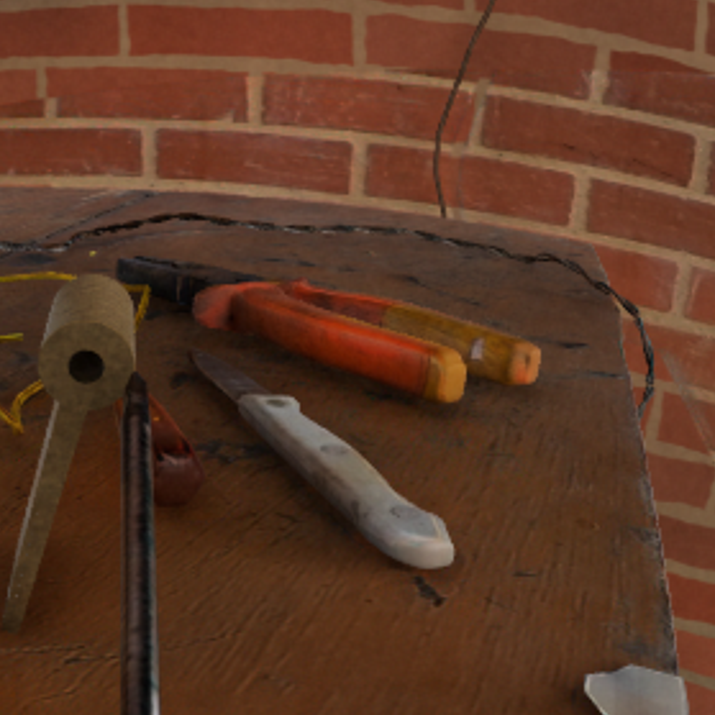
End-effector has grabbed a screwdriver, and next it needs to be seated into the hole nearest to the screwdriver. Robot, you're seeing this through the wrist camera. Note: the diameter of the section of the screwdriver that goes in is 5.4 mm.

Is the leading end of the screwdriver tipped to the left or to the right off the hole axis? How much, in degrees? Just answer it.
1 degree left

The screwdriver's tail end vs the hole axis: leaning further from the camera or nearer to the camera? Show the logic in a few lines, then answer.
If it were straight, the screwdriver would be seen about 19° from end-on
It's seen about 32° from end-on
Its tail end leans 32 - 19 = 13° further from the camera, so its leading end points nearer to the camera
Answer: further
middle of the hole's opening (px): (86, 366)
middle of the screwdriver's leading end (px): (134, 372)
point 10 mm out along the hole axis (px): (84, 383)
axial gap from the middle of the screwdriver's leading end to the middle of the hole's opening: 3.8 mm
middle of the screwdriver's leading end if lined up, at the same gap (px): (85, 372)
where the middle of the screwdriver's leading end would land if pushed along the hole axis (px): (134, 366)
